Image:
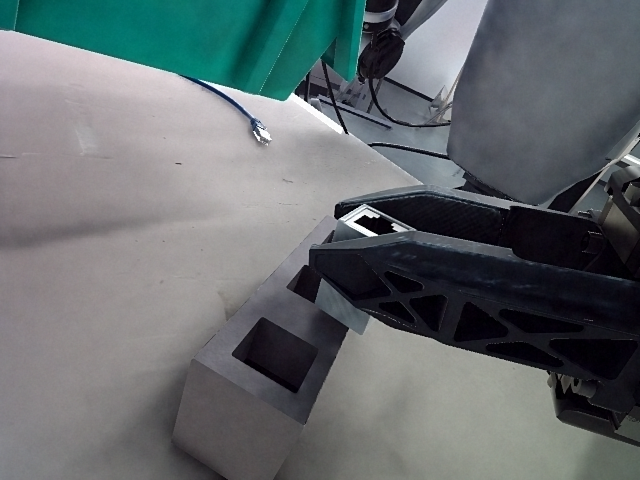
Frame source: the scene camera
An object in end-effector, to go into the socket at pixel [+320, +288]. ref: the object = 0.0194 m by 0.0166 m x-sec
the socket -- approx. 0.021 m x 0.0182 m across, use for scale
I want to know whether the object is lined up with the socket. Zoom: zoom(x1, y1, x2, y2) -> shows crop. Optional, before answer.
zoom(170, 140, 440, 410)
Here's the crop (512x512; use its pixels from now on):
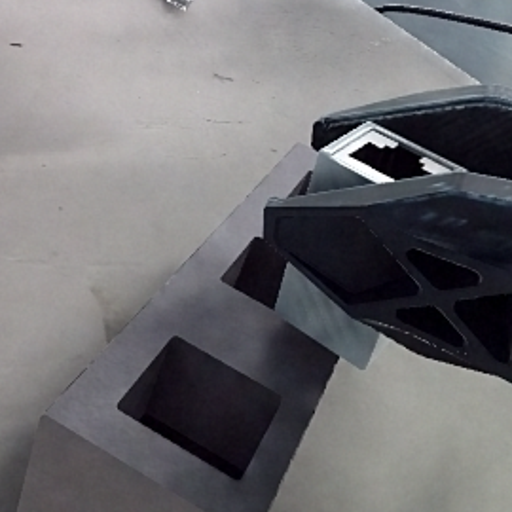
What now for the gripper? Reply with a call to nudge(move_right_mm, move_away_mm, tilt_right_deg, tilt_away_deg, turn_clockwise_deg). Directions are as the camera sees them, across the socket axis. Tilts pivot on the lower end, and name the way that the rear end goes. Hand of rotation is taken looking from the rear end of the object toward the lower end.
nudge(-12.5, 7.5, 7, 3, -13)
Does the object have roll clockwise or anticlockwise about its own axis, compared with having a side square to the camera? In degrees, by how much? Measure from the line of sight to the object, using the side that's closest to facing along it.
Clockwise, 17.7°
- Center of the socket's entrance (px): (284, 281)
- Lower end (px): (339, 319)
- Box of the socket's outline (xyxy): [218, 235, 344, 334]
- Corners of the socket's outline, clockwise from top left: (255, 235), (344, 283), (317, 334), (218, 279)
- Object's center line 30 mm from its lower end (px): (387, 185)
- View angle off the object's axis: 48.3°
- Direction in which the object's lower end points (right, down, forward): [-0.21, 0.81, 0.54]
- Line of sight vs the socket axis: 51.8°
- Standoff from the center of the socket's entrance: 4.0 mm
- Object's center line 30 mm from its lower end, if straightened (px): (409, 190)
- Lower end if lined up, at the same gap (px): (291, 266)
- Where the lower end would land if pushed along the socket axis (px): (331, 334)
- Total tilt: 7.5°
